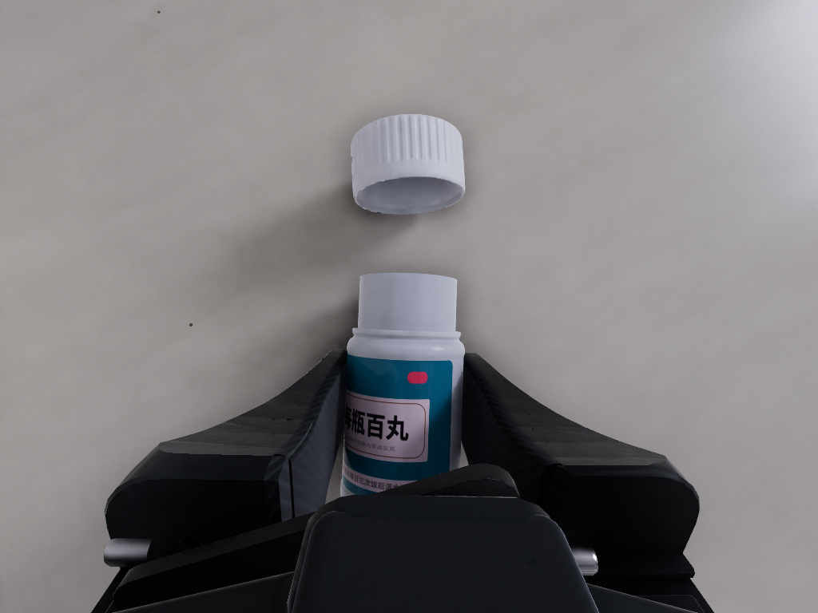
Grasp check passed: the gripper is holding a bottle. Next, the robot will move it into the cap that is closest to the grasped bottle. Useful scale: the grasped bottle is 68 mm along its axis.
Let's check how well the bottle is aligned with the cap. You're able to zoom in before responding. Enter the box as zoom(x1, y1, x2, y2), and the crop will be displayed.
zoom(180, 160, 590, 570)
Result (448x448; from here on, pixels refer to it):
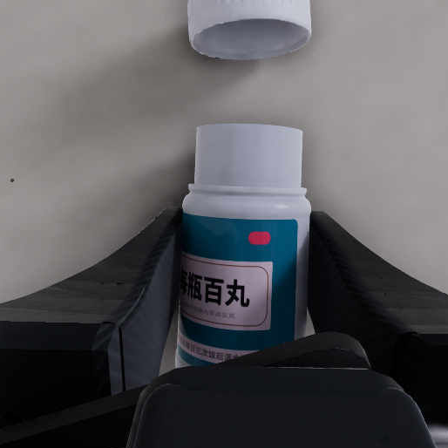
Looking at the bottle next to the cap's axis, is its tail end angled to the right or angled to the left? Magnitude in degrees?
5.4° left
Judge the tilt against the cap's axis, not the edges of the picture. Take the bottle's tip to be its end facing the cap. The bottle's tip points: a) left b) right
b
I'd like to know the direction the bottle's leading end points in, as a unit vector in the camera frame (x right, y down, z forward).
[0.04, -1.00, 0.04]
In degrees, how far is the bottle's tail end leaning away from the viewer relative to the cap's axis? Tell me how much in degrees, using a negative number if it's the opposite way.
0.3
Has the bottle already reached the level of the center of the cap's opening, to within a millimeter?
no
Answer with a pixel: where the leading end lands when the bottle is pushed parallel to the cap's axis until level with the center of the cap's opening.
(244, 42)
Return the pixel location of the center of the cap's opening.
(250, 42)
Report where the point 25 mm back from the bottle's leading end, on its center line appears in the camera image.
(246, 217)
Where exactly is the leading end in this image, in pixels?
(249, 130)
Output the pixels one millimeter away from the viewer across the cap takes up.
1.2
